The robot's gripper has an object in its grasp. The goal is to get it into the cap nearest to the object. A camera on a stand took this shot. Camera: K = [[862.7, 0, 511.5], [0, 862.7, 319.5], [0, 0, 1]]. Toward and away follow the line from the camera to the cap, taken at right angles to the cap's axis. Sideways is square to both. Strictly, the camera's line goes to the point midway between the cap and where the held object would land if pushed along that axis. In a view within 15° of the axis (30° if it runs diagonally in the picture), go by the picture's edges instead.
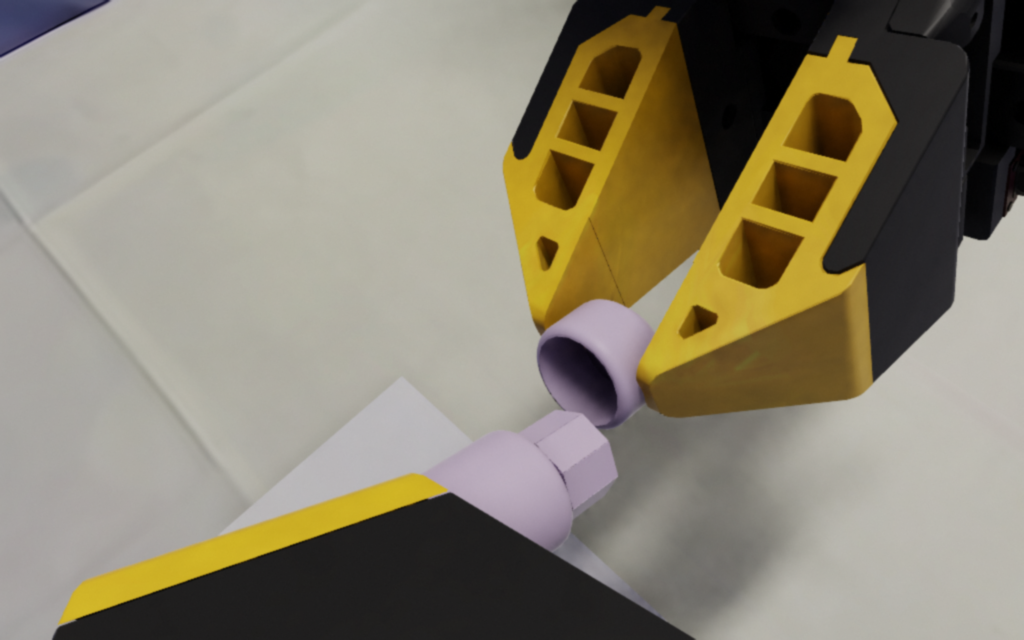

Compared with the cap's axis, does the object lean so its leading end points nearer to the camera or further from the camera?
further
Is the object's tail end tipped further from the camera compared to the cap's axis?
no
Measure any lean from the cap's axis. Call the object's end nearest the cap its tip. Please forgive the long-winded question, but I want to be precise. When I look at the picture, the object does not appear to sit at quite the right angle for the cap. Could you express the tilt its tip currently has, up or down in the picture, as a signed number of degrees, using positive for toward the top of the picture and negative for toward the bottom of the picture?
-5°
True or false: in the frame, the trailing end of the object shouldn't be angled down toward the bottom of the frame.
False
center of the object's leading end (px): [580, 452]
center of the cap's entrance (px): [577, 381]
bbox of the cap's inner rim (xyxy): [539, 336, 617, 425]
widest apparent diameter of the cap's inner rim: 103 px
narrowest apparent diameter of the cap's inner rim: 59 px
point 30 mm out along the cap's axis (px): [454, 476]
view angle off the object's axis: 54 deg
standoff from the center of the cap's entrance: 7.9 mm
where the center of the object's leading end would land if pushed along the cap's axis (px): [609, 428]
